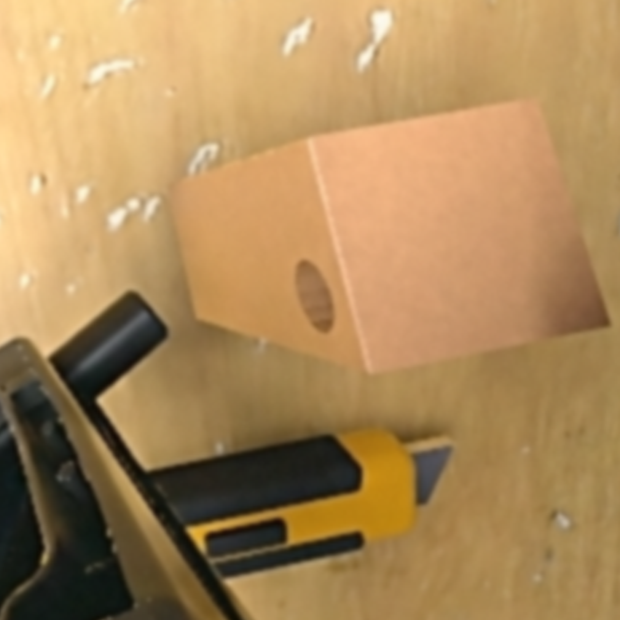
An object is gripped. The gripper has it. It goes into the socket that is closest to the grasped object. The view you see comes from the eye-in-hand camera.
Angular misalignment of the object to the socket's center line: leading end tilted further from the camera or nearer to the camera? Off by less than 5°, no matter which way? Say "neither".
nearer
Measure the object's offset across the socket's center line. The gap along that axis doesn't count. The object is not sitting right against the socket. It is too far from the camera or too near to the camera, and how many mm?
Too far from the camera, by 2.5 mm.
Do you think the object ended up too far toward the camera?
No
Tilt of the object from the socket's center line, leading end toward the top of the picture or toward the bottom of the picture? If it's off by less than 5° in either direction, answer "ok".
up
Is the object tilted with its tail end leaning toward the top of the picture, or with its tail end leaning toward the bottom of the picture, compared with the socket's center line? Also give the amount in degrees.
down, 28°
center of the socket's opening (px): x=313, y=295
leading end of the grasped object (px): x=151, y=309
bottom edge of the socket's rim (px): x=325, y=333
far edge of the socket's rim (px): x=298, y=298
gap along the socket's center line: 28.5 mm
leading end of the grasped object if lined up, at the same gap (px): x=159, y=325
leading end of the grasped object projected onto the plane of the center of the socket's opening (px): x=302, y=280
